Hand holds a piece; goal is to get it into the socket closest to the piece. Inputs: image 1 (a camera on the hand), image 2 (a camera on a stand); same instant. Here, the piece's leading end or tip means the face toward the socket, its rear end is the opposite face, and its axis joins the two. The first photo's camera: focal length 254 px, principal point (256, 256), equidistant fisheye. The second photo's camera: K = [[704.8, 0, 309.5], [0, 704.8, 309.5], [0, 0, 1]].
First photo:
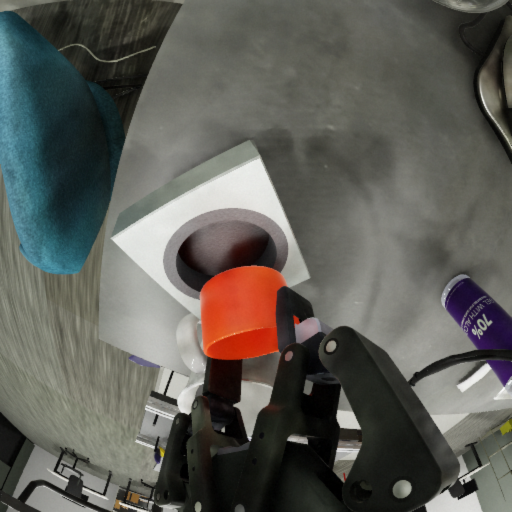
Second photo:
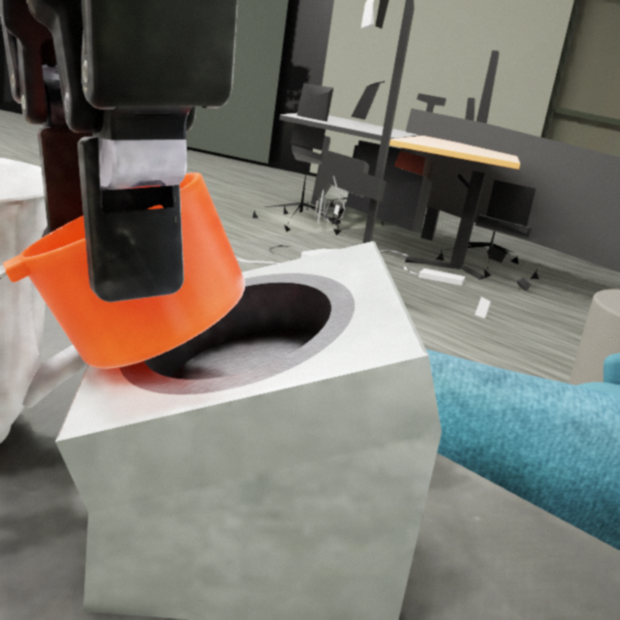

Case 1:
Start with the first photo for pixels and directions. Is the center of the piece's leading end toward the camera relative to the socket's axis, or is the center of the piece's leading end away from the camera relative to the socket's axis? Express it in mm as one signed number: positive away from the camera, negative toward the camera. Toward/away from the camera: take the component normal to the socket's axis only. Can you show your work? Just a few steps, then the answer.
The first photo: leading end at (242, 288), socket at (227, 262)
The second photo: leading end at (168, 323), socket at (236, 325)
Let g be the gap along the axis, d the offset away from the first photo's camera, and s the offset to the right in the first photo
s ≈ 5.3 mm
In the first photo it looks 16.6 mm out along the axis: 0.7 g + 0.71 d - 0.02 s = 16.6
In the second photo it looks -18.7 mm across the axis (right is positive): -0.9 d - 0.43 s = -18.7
Solving: g = 5.4 mm, d = 18.2 mm
So: +18.2
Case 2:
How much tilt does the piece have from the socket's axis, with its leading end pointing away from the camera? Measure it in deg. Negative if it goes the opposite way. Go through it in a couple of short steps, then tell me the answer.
If it were straight, the piece would be seen about 51° from end-on
It's seen about 61° from end-on
Its rear end leans 61 - 51 = 10° away from the camera, so its leading end points toward the camera
So: -10
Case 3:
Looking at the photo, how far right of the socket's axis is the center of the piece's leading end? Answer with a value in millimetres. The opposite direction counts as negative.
+5.3
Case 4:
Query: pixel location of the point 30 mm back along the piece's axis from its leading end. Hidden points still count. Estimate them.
(252, 336)
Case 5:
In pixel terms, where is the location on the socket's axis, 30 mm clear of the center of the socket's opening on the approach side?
(236, 306)
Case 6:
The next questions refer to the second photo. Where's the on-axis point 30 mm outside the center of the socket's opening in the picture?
(208, 230)
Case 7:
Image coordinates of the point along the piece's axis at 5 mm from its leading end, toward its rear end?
(160, 309)
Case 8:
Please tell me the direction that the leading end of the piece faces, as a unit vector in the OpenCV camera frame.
[0.38, 0.86, 0.34]
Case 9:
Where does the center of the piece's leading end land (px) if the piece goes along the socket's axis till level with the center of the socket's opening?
(173, 339)
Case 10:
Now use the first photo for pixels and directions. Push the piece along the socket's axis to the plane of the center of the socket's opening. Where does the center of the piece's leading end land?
(240, 281)
